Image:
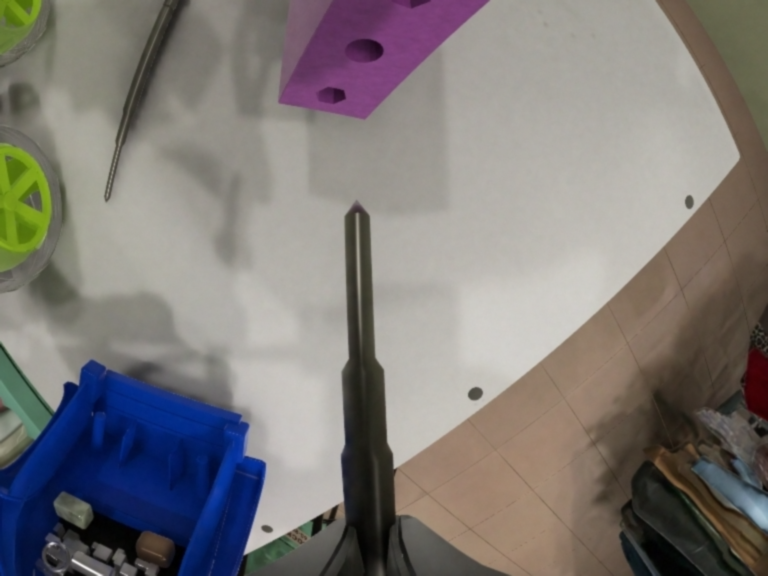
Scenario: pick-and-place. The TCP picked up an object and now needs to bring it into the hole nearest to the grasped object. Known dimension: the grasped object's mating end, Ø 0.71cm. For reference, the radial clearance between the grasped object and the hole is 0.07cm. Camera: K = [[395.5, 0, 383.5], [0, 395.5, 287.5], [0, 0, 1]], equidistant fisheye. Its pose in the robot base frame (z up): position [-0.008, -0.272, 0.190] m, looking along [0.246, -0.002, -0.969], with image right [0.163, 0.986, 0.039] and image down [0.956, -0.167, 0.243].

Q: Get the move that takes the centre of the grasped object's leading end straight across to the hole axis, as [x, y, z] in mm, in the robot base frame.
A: [2.0, 1.5, -4.6]

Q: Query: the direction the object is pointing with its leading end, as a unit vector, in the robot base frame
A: [-0.93, 0.12, -0.34]

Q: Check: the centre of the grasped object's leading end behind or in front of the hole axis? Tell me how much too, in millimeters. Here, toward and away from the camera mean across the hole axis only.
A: 4.9 mm in front

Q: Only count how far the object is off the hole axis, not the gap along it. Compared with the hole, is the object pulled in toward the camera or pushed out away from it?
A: Pulled in

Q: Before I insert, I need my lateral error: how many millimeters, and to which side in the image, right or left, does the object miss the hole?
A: 1.8 mm, left

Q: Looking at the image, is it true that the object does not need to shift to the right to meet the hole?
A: No

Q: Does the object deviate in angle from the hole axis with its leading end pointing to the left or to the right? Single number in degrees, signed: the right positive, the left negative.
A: -1

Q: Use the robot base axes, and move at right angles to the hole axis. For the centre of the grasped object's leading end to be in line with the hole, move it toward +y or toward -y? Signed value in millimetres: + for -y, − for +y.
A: -1.5
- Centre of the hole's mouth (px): (364, 51)
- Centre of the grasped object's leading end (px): (356, 199)
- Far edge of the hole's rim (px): (364, 62)
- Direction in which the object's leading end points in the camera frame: [-0.04, -0.99, 0.10]
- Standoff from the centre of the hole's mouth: 37.8 mm
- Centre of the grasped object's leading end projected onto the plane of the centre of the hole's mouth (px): (355, 37)
